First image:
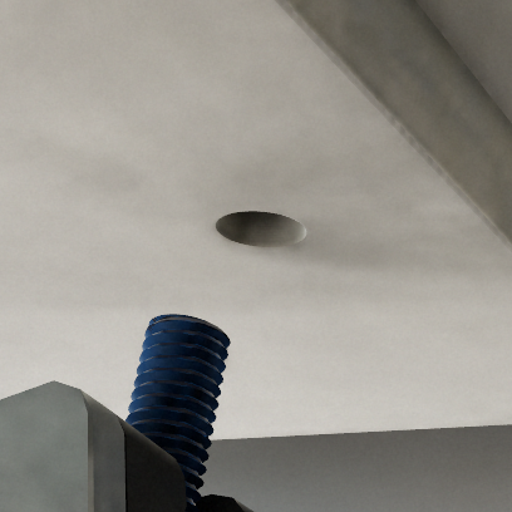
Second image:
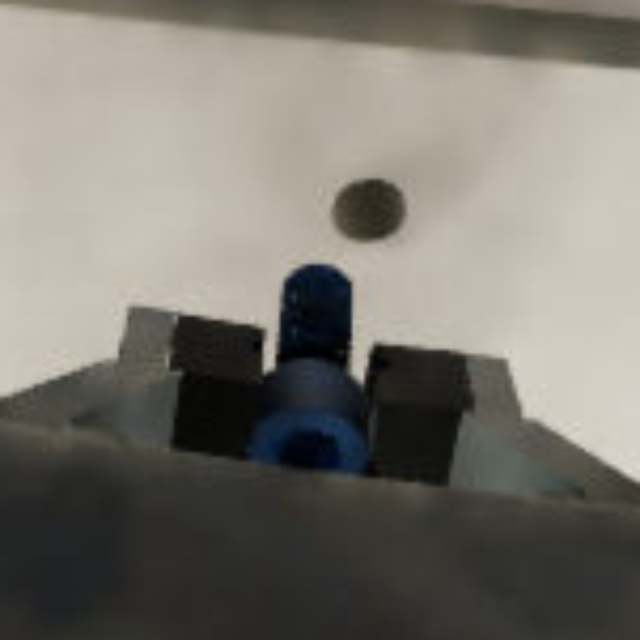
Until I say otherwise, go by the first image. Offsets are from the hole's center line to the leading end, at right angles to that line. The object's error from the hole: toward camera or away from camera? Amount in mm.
Toward camera, 4.5 mm.
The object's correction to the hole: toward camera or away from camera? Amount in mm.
Away from camera, 4.5 mm.
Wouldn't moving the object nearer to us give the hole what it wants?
No
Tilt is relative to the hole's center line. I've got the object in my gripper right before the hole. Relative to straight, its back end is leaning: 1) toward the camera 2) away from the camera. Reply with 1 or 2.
1
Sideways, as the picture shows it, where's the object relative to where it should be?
Too far left
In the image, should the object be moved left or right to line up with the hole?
Right
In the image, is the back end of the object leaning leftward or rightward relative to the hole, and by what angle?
Leftward, 4.9°
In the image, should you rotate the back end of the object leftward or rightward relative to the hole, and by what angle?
Rightward, 4.9°
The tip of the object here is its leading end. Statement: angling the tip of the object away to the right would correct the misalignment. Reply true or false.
false
